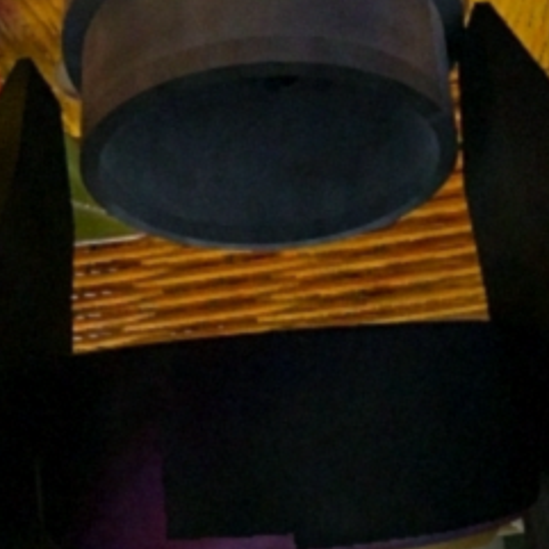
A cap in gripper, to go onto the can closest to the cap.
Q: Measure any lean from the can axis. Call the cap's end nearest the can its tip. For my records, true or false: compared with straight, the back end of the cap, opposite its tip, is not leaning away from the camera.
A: False

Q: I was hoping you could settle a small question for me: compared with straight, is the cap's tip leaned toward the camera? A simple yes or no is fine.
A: Yes

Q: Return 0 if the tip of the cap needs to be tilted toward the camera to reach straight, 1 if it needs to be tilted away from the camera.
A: 1

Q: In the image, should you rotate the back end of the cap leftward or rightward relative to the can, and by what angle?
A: Leftward, 1.9°

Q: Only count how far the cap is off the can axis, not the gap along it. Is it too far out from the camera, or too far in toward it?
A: Too far out from the camera, 3.6 mm.
